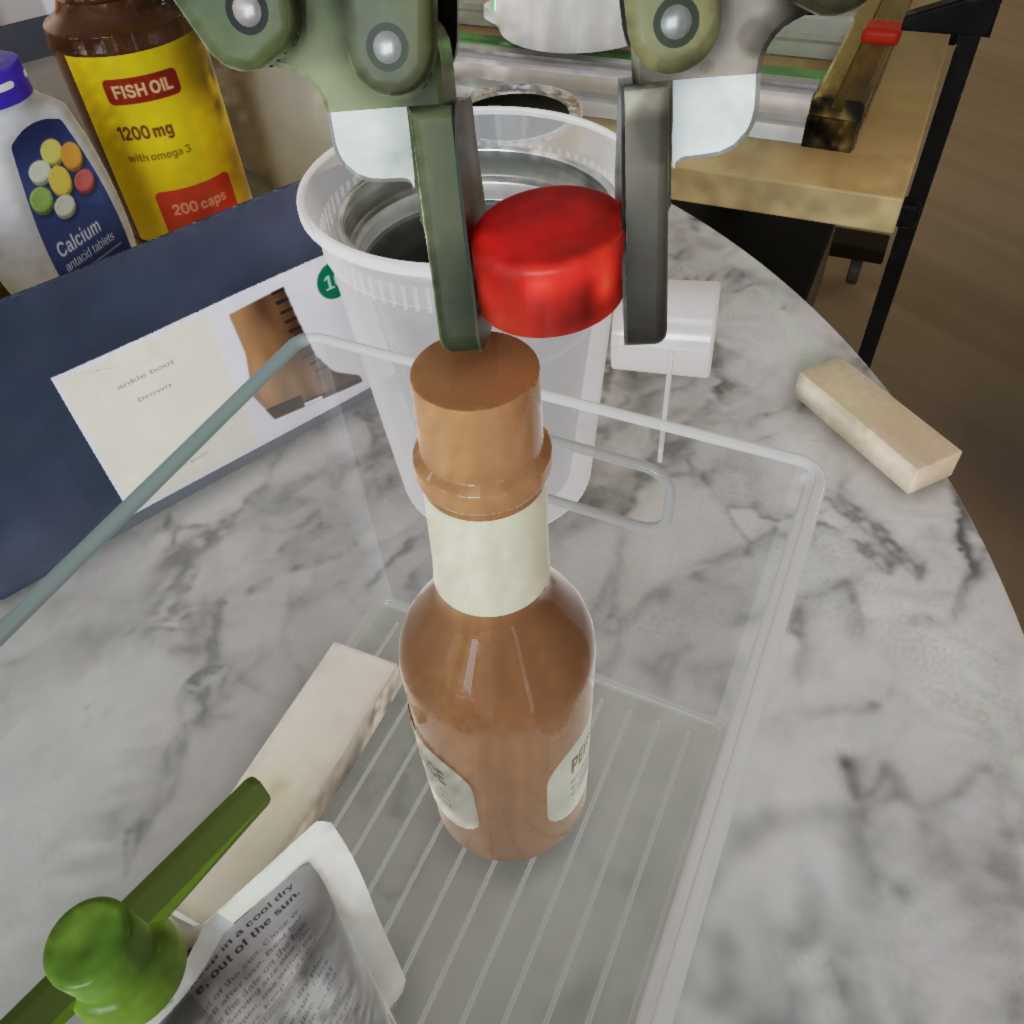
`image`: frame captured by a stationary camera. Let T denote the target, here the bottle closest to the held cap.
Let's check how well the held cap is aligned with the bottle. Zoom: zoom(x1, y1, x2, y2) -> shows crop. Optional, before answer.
zoom(220, 20, 740, 540)
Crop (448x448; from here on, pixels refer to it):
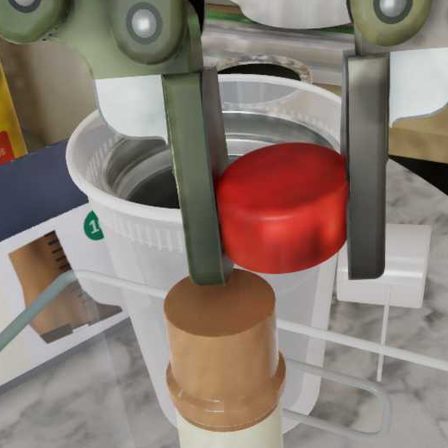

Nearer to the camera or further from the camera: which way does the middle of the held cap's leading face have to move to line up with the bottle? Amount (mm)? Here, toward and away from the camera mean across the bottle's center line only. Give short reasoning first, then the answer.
Leading end at (285, 234), bottle at (218, 300)
Gap along the axis ≈ 11.7 mm
Pushed straight on, it lands at (286, 284)
Its miss has a component of 11.2 px further from the camera
Scale that way ≈ 3.05 px/mm
Offset = 11.2 / 3.05 = 3.7 mm
Answer: Nearer, 3.7 mm

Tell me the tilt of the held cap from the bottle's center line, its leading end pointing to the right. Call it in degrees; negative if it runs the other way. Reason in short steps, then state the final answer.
Leading end at (285, 234)
10 mm back along its center line: (280, 186)
If it were straight, that would be at (284, 185)
The difference has a component of 3.9 px to the left
At about 5.58 px/mm, that's 3.9 / 5.58 = 0.7 mm
Its back end leans asin(0.7 / 10) = 4° that way, so its leading end points to the right
Answer: 4
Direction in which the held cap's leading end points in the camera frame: [0.12, 0.66, 0.74]
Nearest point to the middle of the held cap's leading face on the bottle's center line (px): (213, 249)
